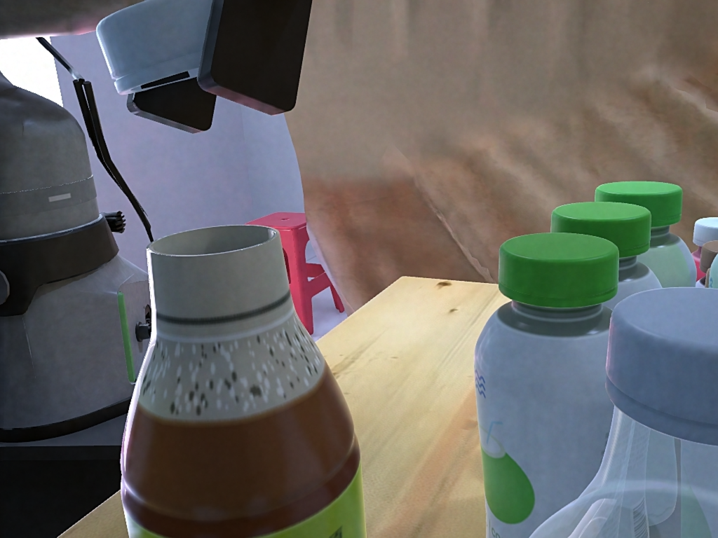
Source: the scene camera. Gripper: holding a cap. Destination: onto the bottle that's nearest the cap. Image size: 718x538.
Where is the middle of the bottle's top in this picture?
[214, 239]

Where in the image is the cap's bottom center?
[197, 72]

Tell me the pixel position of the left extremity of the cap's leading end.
[119, 95]

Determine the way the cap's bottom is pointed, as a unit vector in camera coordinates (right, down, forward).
[0.27, 0.91, 0.30]

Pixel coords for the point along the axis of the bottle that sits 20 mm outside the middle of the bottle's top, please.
[203, 157]

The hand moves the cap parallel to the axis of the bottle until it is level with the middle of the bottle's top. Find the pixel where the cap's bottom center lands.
[217, 227]

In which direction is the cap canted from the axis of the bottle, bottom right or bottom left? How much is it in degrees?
12 deg right

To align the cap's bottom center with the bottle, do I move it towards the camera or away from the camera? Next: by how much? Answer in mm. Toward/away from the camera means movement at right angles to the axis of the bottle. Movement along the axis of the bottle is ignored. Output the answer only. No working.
13 mm towards

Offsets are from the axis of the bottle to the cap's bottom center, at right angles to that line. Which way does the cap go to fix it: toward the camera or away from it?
Toward the camera, 13 mm.

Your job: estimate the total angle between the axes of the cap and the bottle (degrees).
12
